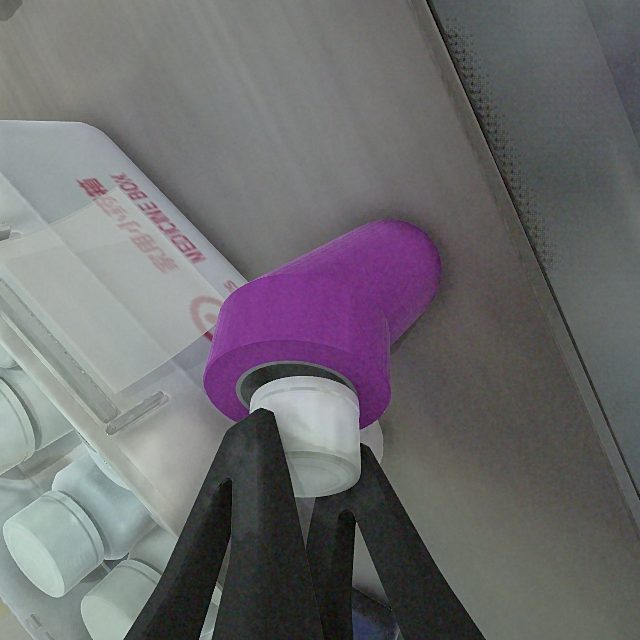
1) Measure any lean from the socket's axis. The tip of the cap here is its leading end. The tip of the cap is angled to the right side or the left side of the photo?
It is angled to the left side.

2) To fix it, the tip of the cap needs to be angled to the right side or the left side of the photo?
It needs to be angled to the right side.

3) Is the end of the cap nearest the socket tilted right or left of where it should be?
left

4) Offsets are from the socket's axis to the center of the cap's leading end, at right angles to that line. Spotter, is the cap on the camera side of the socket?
No

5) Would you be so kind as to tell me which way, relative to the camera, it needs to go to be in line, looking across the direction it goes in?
Toward the camera

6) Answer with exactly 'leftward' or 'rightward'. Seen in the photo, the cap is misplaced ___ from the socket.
rightward

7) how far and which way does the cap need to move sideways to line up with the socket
2.2 mm left

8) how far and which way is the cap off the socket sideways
2.2 mm right
